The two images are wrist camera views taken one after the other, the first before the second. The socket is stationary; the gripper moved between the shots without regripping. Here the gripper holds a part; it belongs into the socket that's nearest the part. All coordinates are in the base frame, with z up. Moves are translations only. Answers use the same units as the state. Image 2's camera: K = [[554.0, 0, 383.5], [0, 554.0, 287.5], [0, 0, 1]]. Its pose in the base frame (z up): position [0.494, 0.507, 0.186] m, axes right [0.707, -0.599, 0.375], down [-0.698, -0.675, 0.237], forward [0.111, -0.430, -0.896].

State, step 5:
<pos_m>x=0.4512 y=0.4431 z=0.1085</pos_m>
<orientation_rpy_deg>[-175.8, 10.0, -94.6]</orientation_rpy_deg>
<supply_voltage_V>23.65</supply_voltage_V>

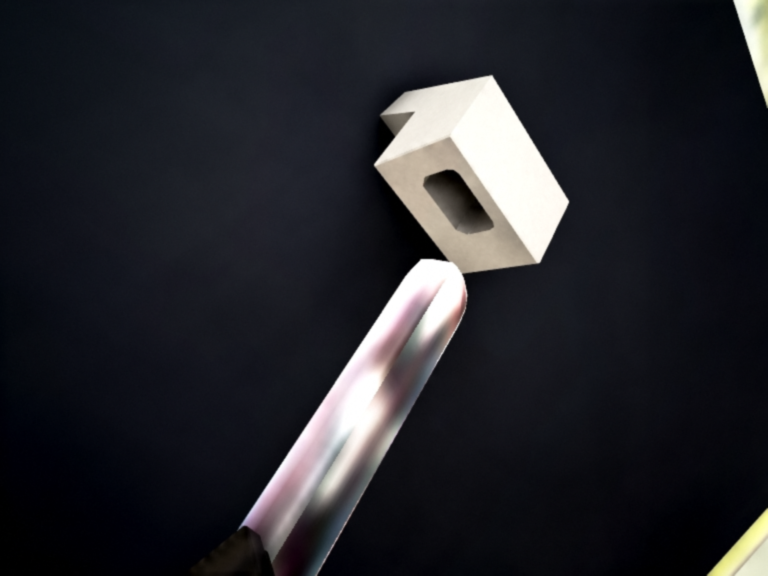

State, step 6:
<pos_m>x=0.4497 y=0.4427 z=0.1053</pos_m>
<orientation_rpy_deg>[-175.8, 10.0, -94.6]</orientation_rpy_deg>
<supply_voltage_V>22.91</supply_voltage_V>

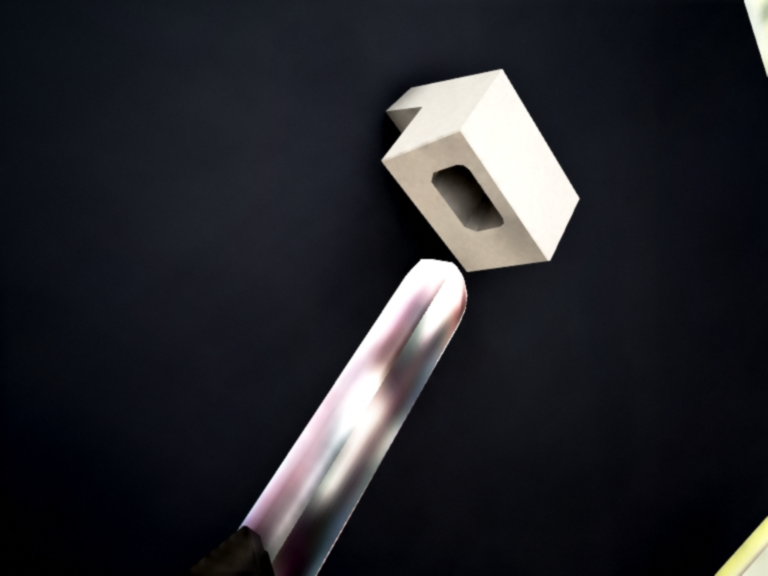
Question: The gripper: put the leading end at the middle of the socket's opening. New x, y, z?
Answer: x=0.4689 y=0.4474 z=0.0926

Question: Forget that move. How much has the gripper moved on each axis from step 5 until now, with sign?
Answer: x=-0.0015 y=-0.0004 z=-0.0032

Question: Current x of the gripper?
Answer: 0.4497
